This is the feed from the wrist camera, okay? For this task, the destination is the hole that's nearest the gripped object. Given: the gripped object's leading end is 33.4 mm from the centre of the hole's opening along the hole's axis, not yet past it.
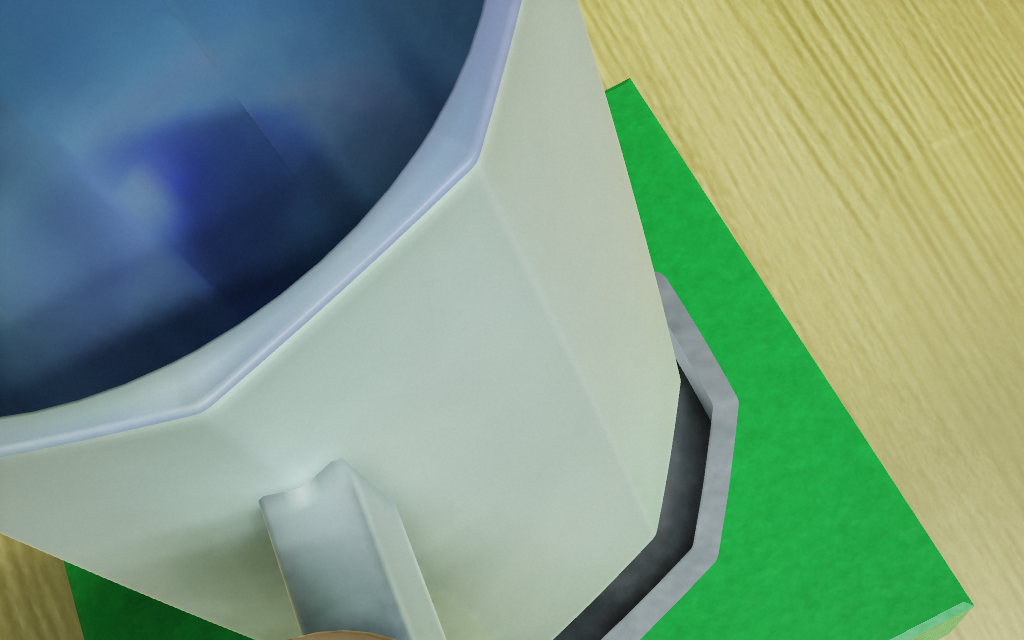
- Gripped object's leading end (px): (434, 429)
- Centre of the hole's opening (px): (485, 444)
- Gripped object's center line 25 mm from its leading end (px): (382, 369)
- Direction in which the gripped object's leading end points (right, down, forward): [0.24, 0.43, 0.87]
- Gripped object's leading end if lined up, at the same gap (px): (442, 382)
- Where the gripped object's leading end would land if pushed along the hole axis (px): (478, 485)

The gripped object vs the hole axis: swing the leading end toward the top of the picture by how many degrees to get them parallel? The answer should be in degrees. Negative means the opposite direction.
2

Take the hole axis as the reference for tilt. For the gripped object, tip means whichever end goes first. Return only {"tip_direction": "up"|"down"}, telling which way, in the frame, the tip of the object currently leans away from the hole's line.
{"tip_direction": "down"}

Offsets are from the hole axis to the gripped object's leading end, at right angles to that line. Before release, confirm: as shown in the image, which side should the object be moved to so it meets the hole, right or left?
Right

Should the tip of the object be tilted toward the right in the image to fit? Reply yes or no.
no

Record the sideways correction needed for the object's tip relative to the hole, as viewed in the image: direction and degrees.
Left, 3°

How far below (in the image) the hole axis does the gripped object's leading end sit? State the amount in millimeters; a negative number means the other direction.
8.2
